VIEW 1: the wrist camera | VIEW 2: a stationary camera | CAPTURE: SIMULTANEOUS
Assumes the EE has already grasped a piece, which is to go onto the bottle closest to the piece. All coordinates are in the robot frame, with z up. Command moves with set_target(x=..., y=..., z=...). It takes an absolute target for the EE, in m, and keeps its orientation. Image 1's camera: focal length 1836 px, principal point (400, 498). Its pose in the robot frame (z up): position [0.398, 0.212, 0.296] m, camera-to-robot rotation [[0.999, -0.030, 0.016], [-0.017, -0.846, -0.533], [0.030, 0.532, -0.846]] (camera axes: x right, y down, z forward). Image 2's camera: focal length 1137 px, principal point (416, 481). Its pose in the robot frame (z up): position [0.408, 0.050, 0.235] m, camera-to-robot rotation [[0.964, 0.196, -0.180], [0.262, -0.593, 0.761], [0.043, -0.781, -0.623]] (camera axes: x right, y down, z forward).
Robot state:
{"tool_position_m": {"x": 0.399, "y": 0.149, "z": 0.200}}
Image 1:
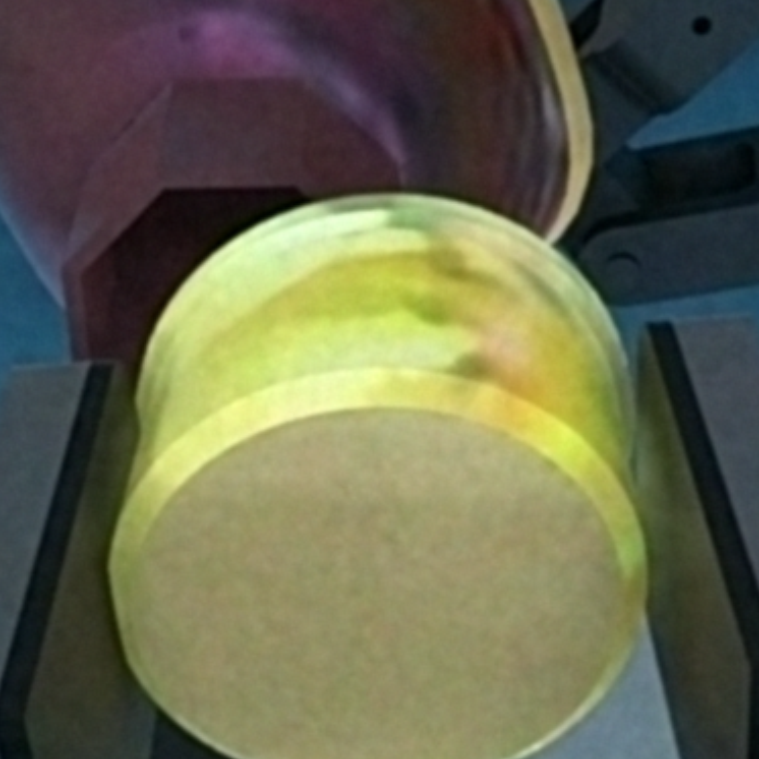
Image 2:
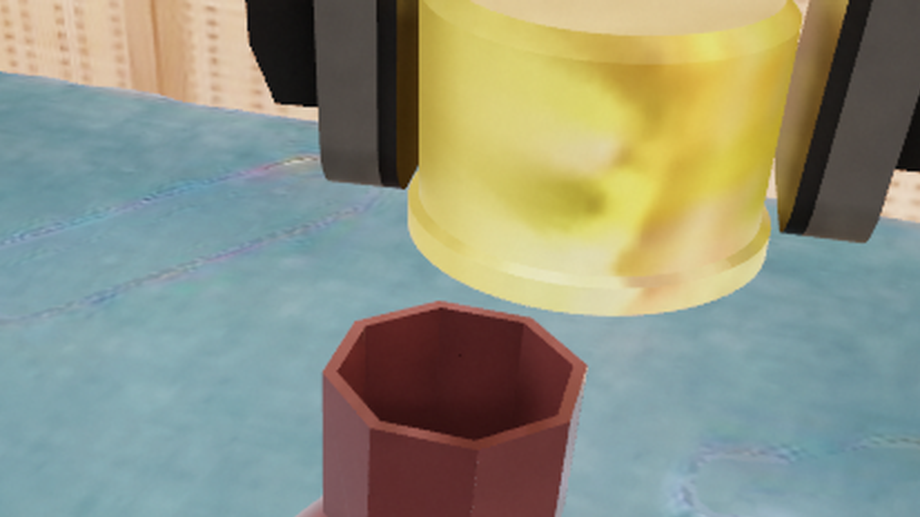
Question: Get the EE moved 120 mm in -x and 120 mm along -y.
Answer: set_target(x=0.279, y=0.029, z=0.200)

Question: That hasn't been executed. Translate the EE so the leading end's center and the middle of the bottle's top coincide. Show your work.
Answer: Now at {"x": 0.399, "y": 0.149, "z": 0.200}
Move by {"x": -0.011, "y": -0.002, "z": -0.017}
x: 0.399 - 0.011 = 0.388
y: 0.149 - 0.002 = 0.147
z: 0.200 - 0.017 = 0.183
Answer: set_target(x=0.388, y=0.147, z=0.183)
